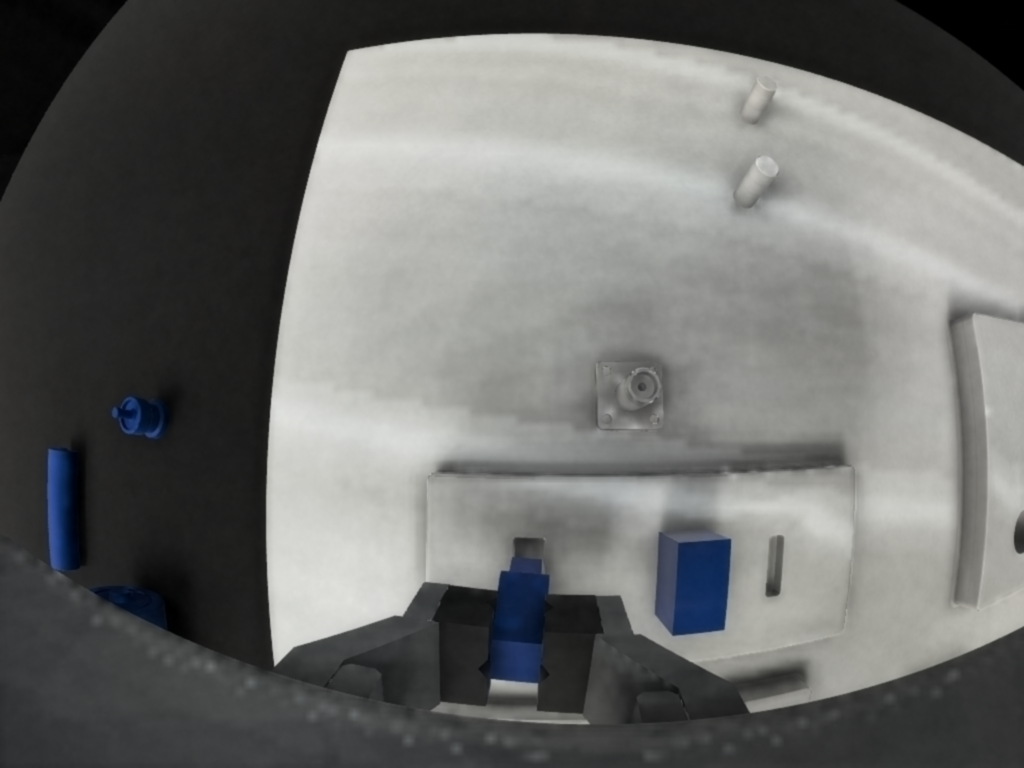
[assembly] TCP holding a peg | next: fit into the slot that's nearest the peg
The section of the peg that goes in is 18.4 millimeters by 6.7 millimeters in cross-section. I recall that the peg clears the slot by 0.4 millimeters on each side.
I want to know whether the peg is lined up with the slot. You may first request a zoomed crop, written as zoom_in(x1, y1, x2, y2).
zoom_in(470, 520, 650, 700)
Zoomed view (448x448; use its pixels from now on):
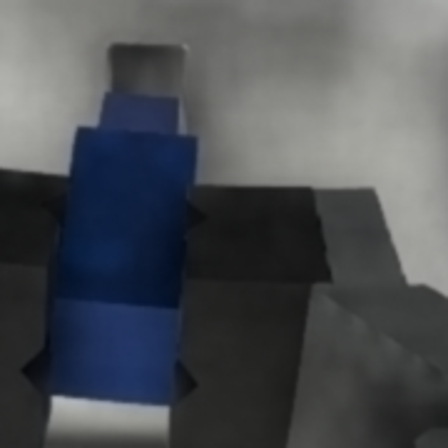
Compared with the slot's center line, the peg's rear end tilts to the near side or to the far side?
Far side
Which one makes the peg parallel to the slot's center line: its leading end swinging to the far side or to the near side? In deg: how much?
Far side, 14.9 deg
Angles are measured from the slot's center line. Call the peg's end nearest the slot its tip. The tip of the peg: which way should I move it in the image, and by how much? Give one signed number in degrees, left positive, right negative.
1.6°
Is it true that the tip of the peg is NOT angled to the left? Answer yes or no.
yes
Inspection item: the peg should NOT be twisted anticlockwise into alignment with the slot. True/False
False
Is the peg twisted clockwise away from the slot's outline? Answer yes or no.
Yes
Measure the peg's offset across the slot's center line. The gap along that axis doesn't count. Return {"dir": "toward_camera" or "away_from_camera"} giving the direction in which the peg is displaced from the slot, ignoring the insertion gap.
{"dir": "away_from_camera"}
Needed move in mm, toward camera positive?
2.5 mm
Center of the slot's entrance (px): [145, 142]
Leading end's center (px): [134, 182]
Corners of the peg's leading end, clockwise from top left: [104, 91], [180, 98], [163, 265], [92, 259]
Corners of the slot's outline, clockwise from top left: [107, 43], [187, 44], [182, 237], [104, 236]
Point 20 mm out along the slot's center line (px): [142, 204]
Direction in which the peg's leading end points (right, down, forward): [0.08, -0.09, 0.99]
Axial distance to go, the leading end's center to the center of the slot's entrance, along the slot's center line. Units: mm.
Hard to tell when looking along the axis: roughly 0 to 9 mm. A side view would help.
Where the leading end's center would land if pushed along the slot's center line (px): [136, 166]
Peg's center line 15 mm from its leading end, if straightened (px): [131, 234]
